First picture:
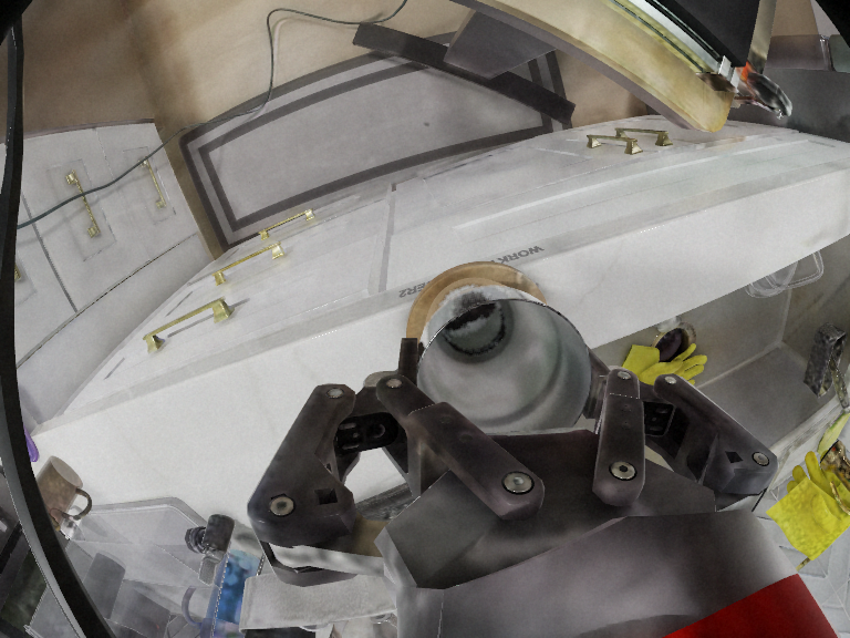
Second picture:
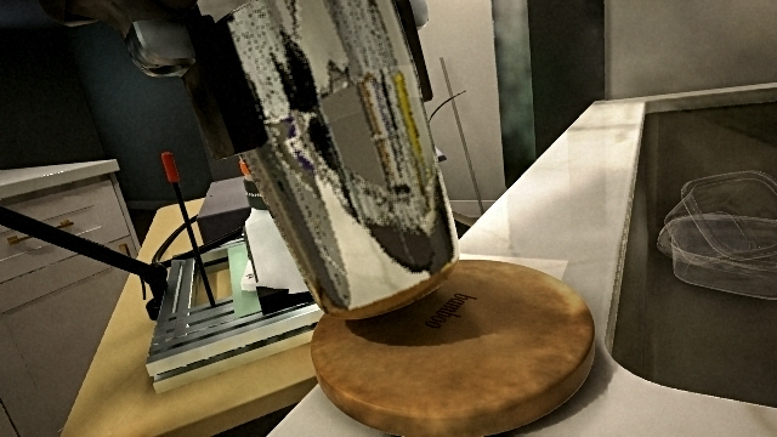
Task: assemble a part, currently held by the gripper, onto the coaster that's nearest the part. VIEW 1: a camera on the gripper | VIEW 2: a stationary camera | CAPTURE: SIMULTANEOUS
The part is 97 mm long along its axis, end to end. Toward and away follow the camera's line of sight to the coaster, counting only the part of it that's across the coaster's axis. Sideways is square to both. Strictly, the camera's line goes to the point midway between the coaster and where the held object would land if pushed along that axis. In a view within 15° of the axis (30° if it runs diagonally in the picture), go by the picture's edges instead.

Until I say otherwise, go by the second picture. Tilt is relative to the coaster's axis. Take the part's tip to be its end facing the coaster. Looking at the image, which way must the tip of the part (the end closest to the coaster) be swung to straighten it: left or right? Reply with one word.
left
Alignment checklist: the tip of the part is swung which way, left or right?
right
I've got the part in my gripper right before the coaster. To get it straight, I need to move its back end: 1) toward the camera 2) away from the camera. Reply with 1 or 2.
1
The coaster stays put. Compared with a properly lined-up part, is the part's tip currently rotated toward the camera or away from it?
The tip is rotated 9° toward the camera.
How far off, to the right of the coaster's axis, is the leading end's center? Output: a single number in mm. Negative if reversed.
-16.7
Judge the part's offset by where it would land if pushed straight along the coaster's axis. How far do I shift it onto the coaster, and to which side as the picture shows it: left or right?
16.7 mm to the right
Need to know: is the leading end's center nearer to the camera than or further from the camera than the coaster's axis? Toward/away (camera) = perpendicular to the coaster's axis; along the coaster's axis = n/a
Further
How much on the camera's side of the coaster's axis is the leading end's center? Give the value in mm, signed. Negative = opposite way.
-6.5
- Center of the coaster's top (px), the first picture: [480, 336]
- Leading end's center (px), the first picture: [472, 321]
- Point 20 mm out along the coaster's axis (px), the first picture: [487, 352]
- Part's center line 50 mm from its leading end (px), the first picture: [485, 345]
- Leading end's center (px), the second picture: [394, 291]
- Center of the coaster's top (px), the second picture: [444, 313]
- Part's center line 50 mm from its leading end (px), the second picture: [344, 163]
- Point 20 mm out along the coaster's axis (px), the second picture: [437, 262]
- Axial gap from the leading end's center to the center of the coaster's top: 8.3 mm
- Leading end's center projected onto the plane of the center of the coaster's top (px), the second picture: [398, 311]
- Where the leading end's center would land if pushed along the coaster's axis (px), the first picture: [469, 315]
